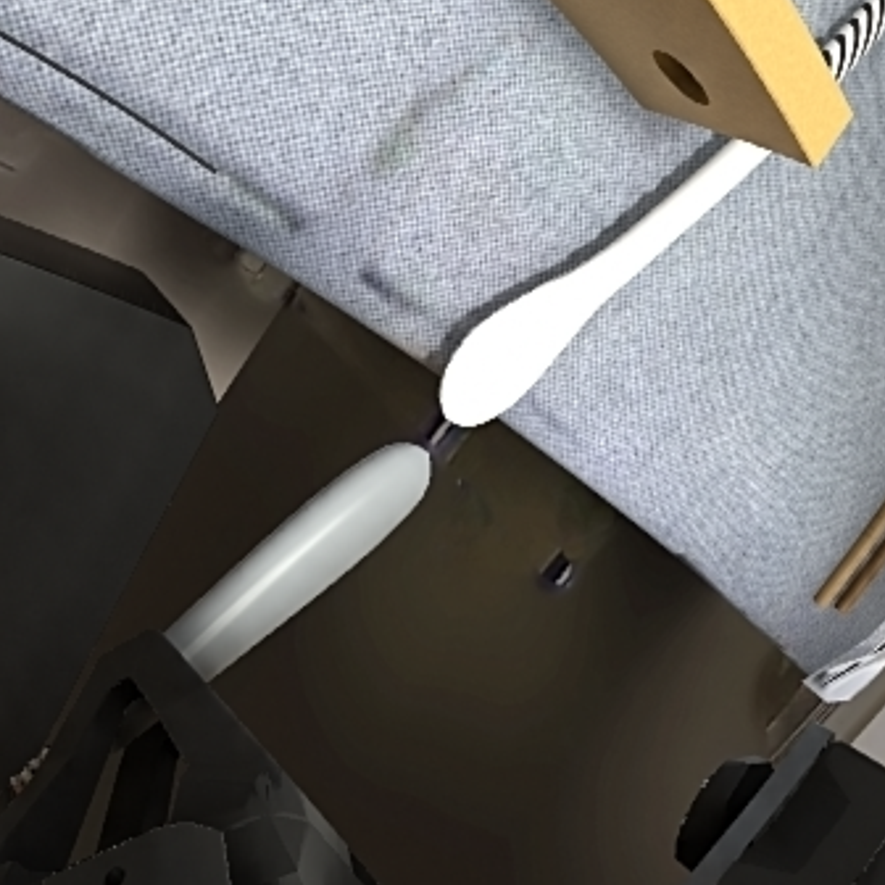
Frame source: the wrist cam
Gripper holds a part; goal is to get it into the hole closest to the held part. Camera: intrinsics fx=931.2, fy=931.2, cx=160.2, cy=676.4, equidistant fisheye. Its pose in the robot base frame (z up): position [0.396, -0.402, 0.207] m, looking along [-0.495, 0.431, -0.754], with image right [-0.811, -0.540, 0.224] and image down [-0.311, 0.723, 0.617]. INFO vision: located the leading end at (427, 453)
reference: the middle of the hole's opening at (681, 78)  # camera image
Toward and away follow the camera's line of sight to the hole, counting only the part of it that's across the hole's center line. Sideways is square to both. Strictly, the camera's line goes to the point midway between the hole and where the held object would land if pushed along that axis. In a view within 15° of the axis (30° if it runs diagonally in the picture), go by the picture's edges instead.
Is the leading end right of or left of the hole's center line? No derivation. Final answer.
right

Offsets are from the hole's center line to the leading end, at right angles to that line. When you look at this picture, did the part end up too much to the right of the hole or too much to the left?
right

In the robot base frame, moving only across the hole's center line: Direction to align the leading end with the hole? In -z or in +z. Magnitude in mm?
-z, 1 mm

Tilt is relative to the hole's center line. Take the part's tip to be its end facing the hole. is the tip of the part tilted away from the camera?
yes

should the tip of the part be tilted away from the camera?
no

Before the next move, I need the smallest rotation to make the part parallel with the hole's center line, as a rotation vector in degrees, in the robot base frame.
[-11, 0, 23]

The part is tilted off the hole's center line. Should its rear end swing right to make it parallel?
yes

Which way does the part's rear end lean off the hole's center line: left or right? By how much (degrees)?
left, 11 degrees

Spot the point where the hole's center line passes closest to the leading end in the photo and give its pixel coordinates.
(409, 439)

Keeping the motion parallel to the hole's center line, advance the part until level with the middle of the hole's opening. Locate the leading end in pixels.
(697, 94)

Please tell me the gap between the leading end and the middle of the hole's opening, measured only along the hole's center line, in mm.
100 mm

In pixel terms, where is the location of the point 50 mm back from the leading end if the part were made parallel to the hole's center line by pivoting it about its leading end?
(288, 629)

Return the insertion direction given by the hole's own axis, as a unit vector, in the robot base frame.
[0.00, -1.00, 0.00]

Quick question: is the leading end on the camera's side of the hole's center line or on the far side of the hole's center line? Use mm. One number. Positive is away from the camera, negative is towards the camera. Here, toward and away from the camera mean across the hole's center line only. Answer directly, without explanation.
2

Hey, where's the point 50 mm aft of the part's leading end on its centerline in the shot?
(247, 605)
